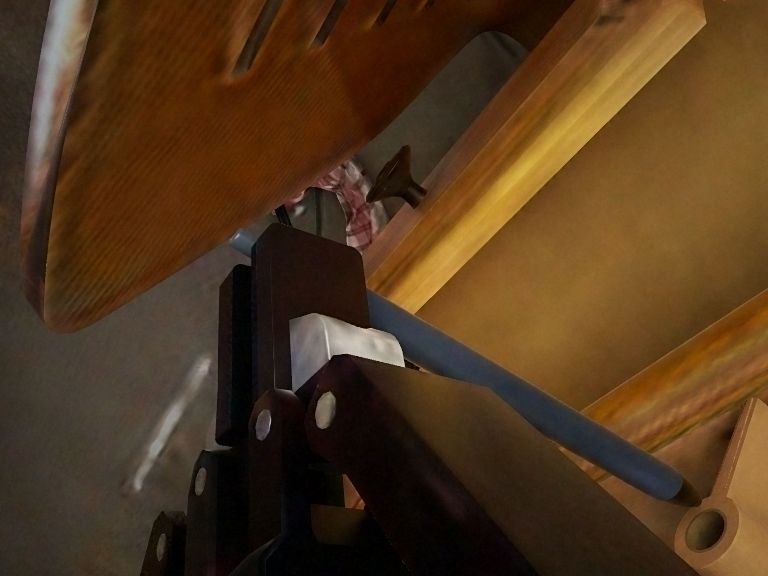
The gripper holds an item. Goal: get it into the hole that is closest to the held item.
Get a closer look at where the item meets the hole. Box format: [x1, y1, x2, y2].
[548, 356, 768, 576]
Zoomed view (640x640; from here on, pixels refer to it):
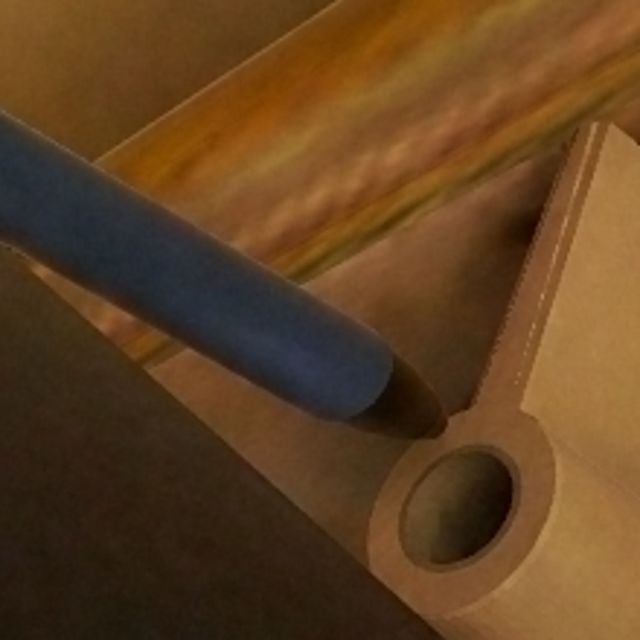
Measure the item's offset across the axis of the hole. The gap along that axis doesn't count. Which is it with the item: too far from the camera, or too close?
Too far from the camera, 5 mm.
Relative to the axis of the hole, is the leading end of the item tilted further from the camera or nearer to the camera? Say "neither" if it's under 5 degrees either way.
further
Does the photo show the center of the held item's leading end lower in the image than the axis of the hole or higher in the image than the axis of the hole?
higher
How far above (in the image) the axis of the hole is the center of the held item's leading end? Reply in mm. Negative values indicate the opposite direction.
5
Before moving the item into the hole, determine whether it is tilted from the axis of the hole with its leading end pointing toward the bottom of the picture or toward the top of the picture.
up
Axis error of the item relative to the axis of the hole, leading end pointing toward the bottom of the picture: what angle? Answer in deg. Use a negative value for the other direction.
-6
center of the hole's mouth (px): (458, 507)
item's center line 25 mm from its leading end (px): (246, 316)
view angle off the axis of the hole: 53 degrees
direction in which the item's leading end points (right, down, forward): [0.81, 0.48, 0.34]
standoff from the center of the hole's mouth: 3 mm
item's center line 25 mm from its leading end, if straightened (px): (231, 271)
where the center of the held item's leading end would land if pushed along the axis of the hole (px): (459, 443)
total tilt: 13 degrees
